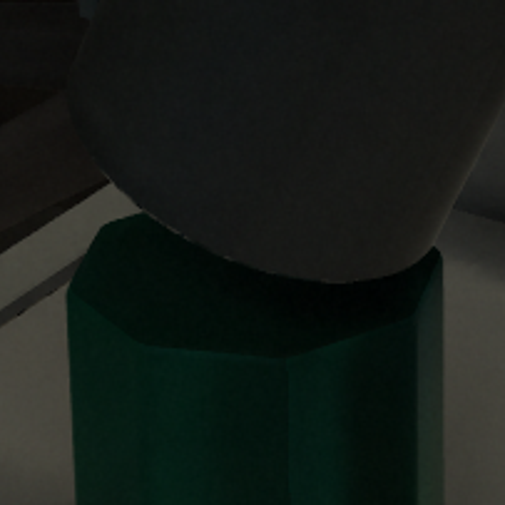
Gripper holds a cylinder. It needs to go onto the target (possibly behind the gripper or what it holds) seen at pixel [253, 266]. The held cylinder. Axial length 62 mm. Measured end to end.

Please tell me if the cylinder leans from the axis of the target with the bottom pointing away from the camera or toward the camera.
Away
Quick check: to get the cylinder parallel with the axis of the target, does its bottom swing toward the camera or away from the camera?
Toward
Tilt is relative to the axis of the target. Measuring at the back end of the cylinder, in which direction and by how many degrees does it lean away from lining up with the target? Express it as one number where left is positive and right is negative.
-23°
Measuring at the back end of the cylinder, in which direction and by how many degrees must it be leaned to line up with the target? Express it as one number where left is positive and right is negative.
+23°
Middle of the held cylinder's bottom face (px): [252, 156]
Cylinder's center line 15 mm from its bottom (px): [304, 46]
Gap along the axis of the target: 13.0 mm
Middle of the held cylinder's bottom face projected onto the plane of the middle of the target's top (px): [254, 265]
